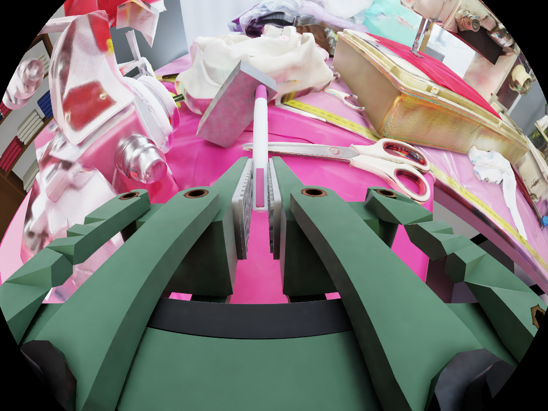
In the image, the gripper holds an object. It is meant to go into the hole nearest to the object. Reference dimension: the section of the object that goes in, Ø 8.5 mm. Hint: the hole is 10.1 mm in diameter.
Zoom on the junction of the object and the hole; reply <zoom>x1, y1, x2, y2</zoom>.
<zoom>210, 50, 310, 150</zoom>
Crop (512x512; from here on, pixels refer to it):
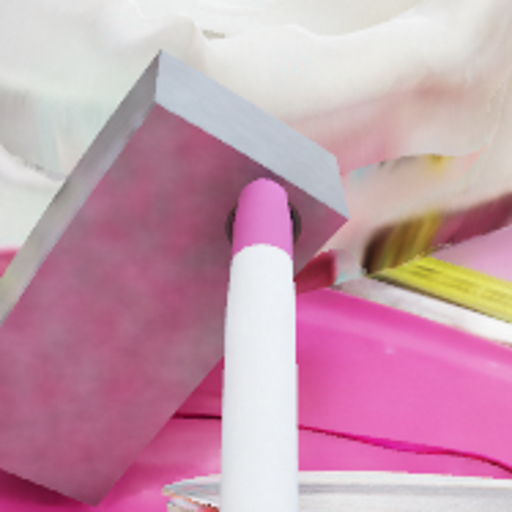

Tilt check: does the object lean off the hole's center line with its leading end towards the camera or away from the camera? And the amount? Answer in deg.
14 degrees towards

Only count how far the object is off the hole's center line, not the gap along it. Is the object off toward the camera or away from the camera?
toward the camera

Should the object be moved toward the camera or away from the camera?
away from the camera

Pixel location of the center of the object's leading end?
(263, 188)

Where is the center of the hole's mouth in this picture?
(263, 226)

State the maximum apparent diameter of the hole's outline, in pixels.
67

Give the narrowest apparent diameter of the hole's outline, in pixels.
55

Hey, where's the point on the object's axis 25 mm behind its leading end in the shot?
(261, 306)

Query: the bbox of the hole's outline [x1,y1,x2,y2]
[230, 198, 297, 254]

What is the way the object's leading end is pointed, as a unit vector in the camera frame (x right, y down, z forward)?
[-0.02, -0.96, 0.26]

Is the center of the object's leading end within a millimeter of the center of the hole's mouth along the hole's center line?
Yes

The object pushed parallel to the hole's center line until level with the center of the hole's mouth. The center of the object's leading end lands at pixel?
(263, 186)

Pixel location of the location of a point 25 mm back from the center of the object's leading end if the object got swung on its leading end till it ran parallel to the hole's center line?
(272, 272)
